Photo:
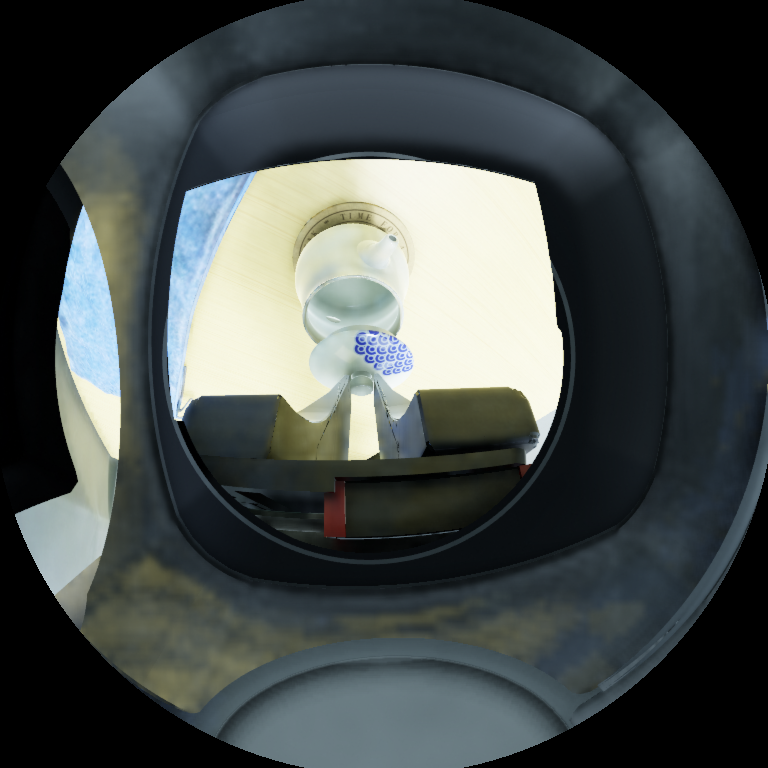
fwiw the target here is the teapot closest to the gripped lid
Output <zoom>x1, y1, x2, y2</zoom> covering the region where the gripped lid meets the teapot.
<zoom>280, 230, 450, 400</zoom>
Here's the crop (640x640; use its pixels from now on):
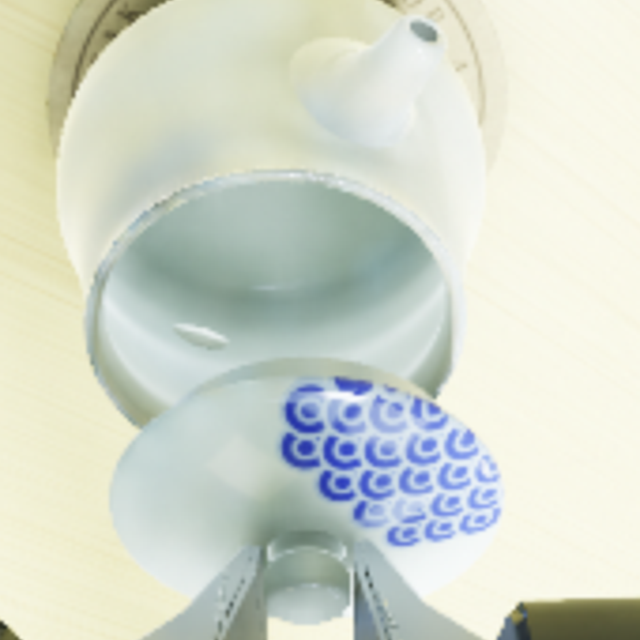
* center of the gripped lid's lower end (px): (306, 462)
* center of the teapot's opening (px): (276, 339)
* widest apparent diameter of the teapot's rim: 357 px
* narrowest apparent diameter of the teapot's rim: 281 px
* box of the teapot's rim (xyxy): [97, 182, 453, 463]
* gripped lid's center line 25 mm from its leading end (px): (306, 589)
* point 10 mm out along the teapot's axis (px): (277, 378)
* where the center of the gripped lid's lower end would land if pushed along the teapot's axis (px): (303, 419)
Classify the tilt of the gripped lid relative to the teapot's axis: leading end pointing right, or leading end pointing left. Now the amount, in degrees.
right, 3°
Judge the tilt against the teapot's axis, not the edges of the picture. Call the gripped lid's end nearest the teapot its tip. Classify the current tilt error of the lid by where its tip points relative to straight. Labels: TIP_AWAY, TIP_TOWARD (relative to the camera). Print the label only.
TIP_TOWARD
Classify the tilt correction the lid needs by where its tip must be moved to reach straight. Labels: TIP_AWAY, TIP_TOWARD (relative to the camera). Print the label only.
TIP_AWAY
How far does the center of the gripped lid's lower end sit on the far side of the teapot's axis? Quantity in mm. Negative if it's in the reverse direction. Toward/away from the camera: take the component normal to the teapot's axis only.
+18
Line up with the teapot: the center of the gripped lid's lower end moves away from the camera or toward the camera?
toward
